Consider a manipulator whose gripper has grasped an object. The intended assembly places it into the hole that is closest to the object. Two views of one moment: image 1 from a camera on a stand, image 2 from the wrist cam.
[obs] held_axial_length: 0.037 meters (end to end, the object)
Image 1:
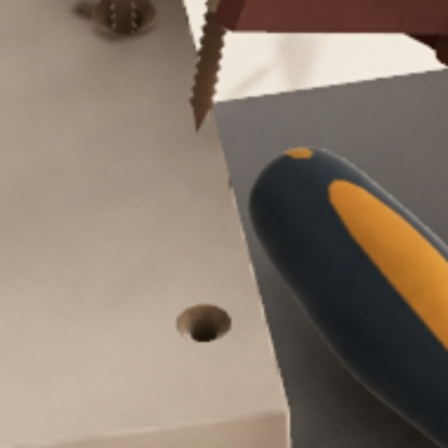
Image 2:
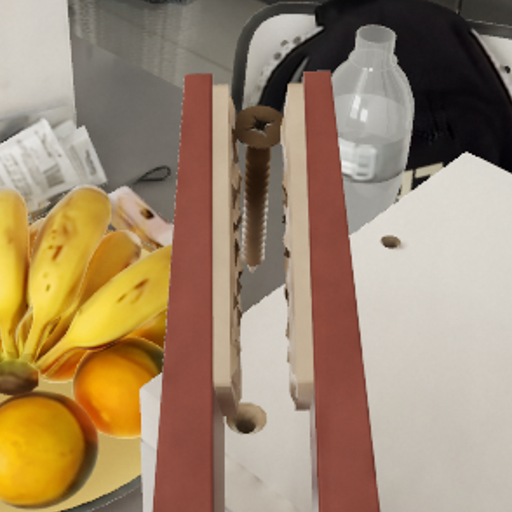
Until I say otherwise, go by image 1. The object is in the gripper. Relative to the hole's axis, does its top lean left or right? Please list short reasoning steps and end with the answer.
Lower end at (196,133)
10 mm back along its center line: (207,67)
If it were straight, that would be at (194,75)
The difference has a component of 13.7 px right
At about 7.54 px/mm, that's 13.7 / 7.54 = 1.8 mm
Its top leans asin(1.8 / 10) = 10° that way, so its lower end points left
Final answer: right
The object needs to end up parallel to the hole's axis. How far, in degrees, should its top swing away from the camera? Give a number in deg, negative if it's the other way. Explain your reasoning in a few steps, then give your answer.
If it were straight, the object would be seen about 50° from end-on
It's seen about 62° from end-on
Its top leans 62 - 50 = 12° away from the camera, so its lower end points towards the camera
Final answer: -12
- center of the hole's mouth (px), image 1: (203,323)
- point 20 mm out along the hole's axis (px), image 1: (199,214)
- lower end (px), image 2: (251,273)
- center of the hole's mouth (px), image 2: (246,418)
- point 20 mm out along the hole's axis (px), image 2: (250,340)
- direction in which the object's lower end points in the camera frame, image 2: [-0.05, 0.59, 0.80]
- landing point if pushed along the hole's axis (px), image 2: (244,416)
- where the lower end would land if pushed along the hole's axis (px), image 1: (204,326)
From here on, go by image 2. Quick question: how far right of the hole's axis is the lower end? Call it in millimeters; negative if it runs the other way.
-0.4
